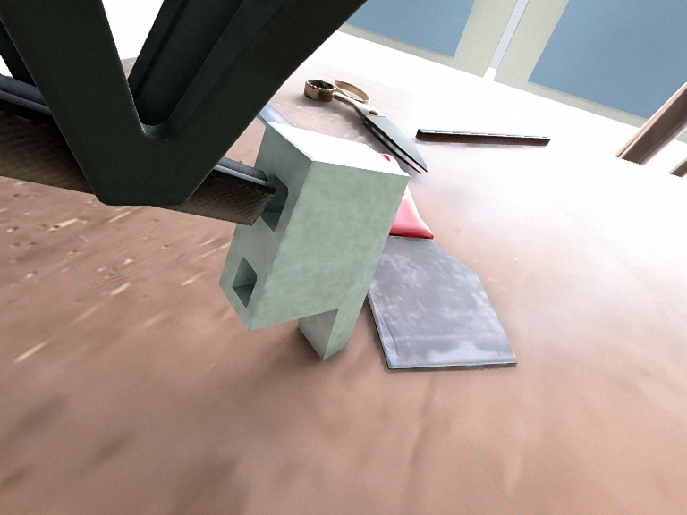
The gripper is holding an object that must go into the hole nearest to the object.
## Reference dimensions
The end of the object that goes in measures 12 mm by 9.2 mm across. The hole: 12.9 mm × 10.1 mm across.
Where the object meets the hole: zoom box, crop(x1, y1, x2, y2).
crop(150, 120, 300, 270)
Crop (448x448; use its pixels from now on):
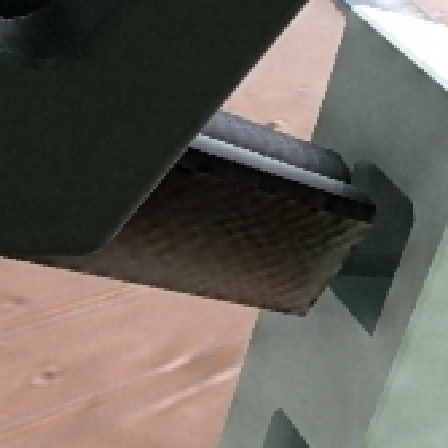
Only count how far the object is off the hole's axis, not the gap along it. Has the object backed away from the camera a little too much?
Yes
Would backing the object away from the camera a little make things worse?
Yes
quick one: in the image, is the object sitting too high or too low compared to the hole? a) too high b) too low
a
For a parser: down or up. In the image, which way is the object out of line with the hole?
up
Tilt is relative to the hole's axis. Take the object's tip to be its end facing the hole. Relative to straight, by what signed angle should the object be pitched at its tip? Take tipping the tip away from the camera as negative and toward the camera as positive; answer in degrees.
+8°
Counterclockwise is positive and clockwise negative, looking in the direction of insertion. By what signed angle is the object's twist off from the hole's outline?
-8°
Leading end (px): [319, 232]
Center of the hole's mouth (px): [365, 244]
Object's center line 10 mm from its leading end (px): [217, 200]
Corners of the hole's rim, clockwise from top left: [359, 149], [419, 208], [371, 337], [318, 275]
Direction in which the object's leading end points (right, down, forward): [0.58, 0.10, 0.81]
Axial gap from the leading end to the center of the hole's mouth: 4 mm
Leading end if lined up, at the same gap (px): [327, 242]
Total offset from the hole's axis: 2 mm
